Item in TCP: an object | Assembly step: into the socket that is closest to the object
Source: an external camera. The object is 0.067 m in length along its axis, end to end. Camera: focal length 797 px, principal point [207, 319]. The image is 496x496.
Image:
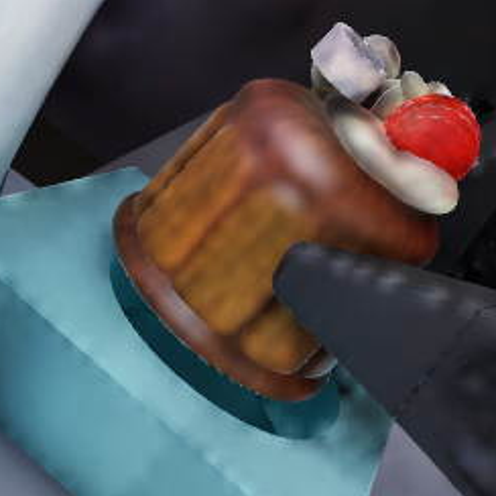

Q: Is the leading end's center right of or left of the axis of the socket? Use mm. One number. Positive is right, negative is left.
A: -6.7

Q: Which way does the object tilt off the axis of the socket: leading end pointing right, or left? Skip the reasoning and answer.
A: Left

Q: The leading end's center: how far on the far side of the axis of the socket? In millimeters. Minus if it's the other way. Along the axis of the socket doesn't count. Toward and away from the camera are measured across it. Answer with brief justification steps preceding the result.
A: Leading end at [219, 296], socket at [229, 330]
Gap along the axis ≈ 4.3 mm
Pushed straight in, it lands at [209, 309]
Its miss has a component of 3.7 px away from the camera
Scale that way ≈ 1.78 px/mm
Offset = 3.7 / 1.78 = 2.1 mm
Answer: +2.1

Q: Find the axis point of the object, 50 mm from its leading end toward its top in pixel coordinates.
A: [368, 134]

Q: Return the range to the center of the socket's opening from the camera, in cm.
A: 18.7 cm

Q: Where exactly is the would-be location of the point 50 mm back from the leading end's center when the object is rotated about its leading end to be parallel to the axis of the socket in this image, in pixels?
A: [354, 122]
